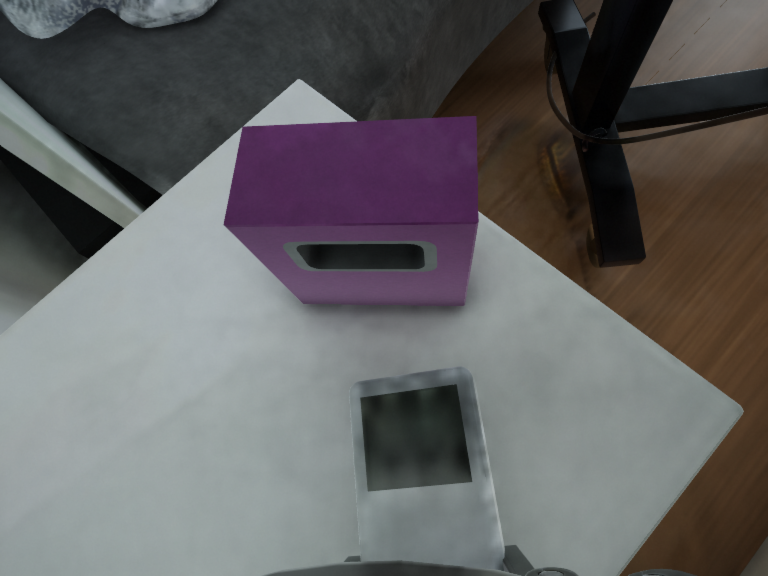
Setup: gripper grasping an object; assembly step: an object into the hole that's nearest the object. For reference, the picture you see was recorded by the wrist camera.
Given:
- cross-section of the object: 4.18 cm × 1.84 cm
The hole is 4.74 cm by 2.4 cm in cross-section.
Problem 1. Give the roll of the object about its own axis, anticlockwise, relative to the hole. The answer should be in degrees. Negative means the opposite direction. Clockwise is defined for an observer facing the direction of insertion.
+8

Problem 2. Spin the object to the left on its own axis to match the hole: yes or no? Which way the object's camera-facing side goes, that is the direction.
no

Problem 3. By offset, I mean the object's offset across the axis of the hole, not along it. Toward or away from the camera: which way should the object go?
Away from the camera

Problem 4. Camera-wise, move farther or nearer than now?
Farther

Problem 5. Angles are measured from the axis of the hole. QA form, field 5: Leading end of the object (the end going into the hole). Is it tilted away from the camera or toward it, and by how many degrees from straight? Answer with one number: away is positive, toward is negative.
2°

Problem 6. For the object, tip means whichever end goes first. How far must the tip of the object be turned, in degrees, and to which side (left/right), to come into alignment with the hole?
9 degrees, right
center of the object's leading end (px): (411,376)
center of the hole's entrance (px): (362,257)
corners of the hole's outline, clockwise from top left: (292,244), (423,243), (425,269), (311,269)
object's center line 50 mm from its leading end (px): (431,542)
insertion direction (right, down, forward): [0.05, -0.94, 0.33]
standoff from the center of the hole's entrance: 44.2 mm
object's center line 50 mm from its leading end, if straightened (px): (405,541)
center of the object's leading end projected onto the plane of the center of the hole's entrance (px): (414,257)
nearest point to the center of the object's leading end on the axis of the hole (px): (353,374)
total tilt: 9°
